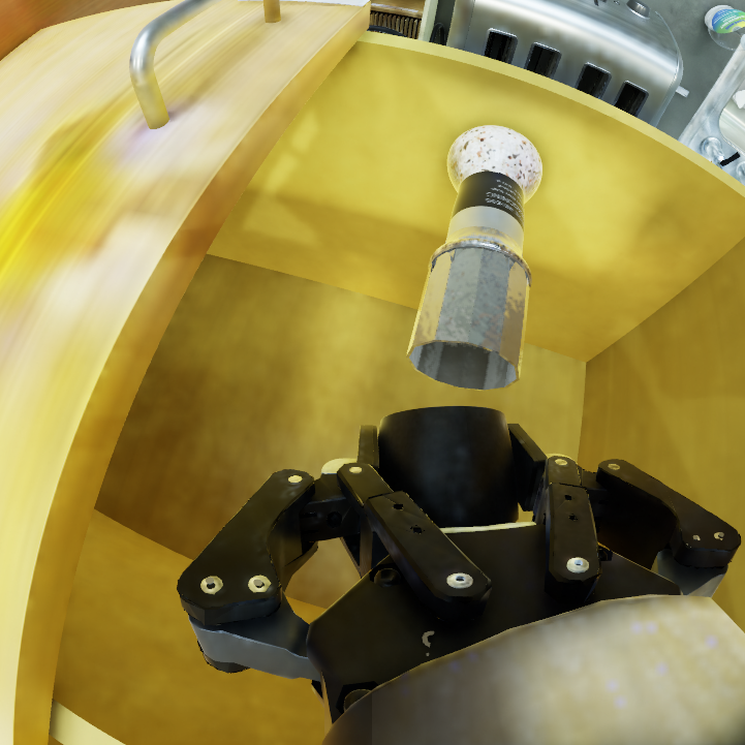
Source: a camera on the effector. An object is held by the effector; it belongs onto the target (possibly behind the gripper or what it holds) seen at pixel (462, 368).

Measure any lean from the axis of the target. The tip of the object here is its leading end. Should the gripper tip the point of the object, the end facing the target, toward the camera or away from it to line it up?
Away from it

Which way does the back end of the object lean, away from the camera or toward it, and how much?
Away from the camera, 5 degrees.

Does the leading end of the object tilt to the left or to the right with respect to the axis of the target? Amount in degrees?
15° left

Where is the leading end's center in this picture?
(443, 418)

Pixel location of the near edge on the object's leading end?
(447, 405)

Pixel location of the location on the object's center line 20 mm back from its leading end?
(444, 467)

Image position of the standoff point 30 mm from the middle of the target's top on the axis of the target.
(447, 435)

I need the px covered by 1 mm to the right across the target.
2.3

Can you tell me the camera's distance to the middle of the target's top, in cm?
17.3 cm

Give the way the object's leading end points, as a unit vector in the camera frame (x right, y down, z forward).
[0.01, -0.94, 0.35]

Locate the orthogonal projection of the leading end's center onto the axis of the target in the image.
(451, 421)

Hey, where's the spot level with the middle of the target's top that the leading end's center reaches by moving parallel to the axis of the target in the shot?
(454, 366)

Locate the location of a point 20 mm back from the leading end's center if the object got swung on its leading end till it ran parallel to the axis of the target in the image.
(431, 466)

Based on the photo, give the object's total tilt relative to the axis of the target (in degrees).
16
